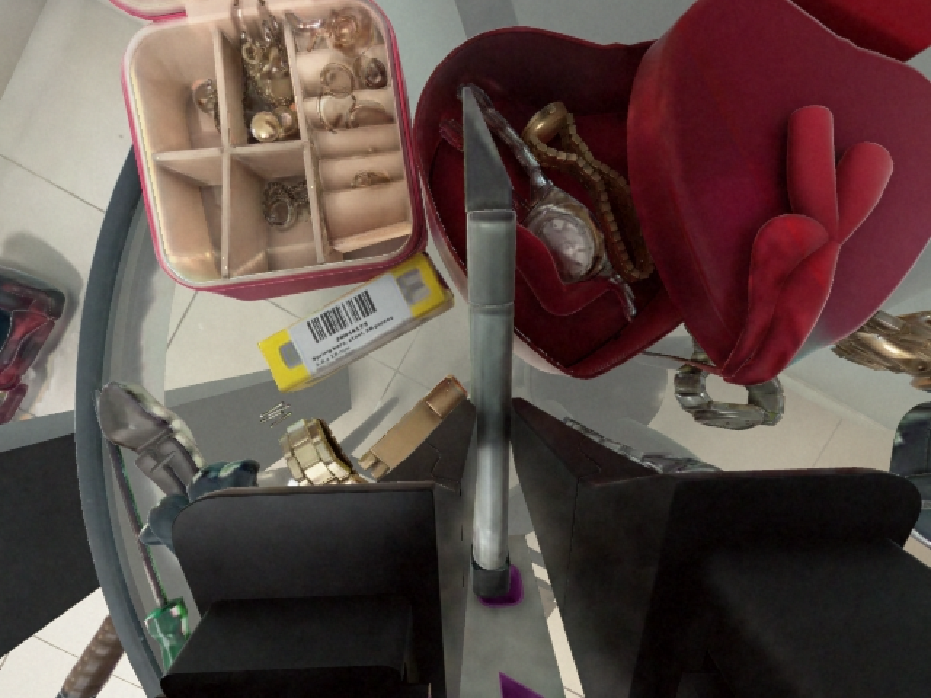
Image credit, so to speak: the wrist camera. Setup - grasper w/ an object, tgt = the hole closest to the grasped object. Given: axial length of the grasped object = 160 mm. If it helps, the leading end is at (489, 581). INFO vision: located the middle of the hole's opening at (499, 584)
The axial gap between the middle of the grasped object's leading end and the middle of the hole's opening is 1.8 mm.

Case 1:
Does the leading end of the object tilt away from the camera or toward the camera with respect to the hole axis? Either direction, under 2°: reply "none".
none

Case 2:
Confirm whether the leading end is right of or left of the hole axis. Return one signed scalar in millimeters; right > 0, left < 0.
-3.6

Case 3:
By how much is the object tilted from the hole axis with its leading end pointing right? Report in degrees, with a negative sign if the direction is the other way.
-1

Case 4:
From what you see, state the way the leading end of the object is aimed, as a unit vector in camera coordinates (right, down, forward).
[0.02, 0.94, 0.33]

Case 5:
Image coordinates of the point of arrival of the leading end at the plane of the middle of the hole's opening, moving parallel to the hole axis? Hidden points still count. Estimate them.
(490, 584)

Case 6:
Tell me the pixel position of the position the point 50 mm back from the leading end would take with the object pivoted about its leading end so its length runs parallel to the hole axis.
(487, 477)

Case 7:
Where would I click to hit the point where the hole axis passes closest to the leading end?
(499, 580)

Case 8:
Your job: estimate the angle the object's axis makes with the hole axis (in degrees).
1°
